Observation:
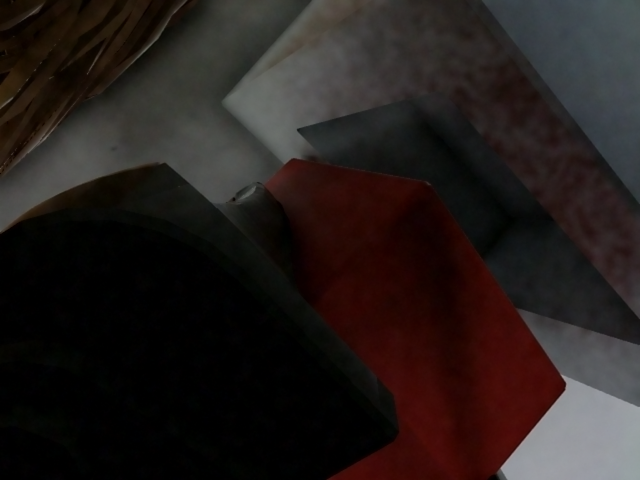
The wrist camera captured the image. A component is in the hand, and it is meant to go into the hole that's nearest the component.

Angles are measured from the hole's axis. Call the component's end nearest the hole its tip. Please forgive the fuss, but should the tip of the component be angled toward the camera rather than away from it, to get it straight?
Yes
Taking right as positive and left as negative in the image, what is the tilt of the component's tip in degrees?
5°
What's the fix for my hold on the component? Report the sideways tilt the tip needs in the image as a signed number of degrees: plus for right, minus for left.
-5°
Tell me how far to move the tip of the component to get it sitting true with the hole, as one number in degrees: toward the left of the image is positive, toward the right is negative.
5°
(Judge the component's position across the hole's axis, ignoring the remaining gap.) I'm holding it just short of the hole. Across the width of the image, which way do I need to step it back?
To the right.
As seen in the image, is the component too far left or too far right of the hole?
Too far left
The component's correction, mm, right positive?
1.0 mm
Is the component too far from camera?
Yes
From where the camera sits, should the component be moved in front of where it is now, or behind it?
in front
